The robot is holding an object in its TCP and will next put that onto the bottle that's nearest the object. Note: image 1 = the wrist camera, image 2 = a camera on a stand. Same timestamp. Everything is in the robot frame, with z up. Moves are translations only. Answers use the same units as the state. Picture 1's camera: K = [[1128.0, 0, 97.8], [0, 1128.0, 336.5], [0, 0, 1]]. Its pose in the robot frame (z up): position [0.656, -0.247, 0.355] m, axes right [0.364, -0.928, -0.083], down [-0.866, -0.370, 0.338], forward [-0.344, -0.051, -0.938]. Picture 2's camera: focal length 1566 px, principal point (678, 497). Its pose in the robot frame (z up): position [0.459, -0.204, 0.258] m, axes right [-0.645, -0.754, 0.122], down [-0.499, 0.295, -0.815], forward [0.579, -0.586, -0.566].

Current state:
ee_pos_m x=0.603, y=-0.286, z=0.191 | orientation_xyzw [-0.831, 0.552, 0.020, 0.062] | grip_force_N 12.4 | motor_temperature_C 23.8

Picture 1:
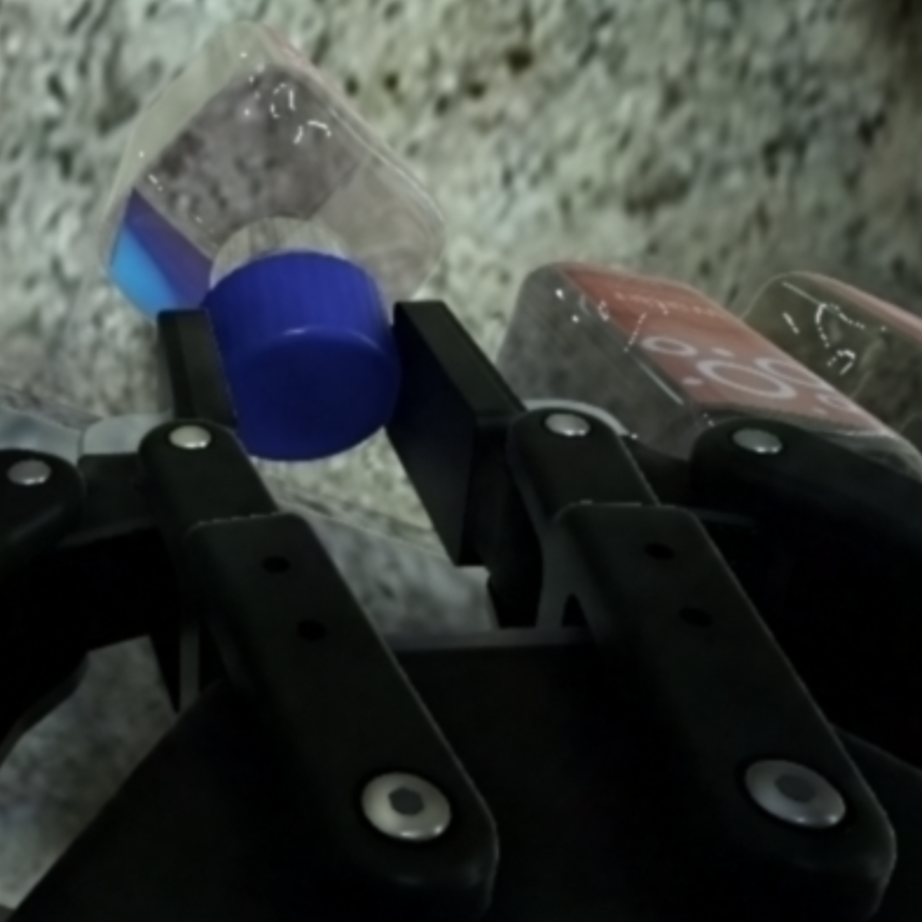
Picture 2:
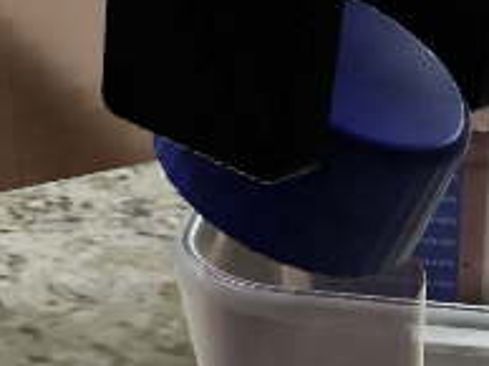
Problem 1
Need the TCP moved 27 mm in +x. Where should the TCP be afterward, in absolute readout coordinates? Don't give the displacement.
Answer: x=0.630, y=-0.286, z=0.191

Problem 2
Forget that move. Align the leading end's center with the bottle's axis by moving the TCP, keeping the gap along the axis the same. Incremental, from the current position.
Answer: x=-0.002, y=-0.002, z=0.000
